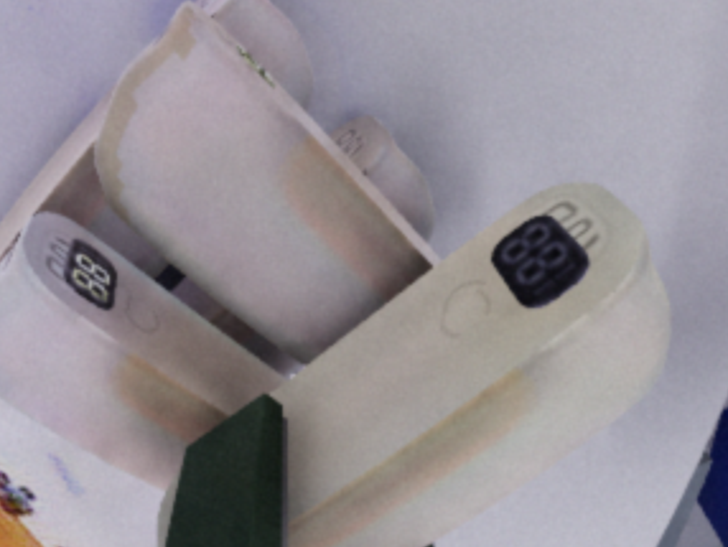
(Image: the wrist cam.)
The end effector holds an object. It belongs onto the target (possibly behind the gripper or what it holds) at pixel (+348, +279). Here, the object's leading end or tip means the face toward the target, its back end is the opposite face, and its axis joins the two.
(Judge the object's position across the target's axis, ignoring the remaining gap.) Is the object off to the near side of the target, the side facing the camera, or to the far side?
far

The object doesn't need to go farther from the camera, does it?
No, it doesn't.

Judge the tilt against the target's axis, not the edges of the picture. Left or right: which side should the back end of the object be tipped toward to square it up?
Right
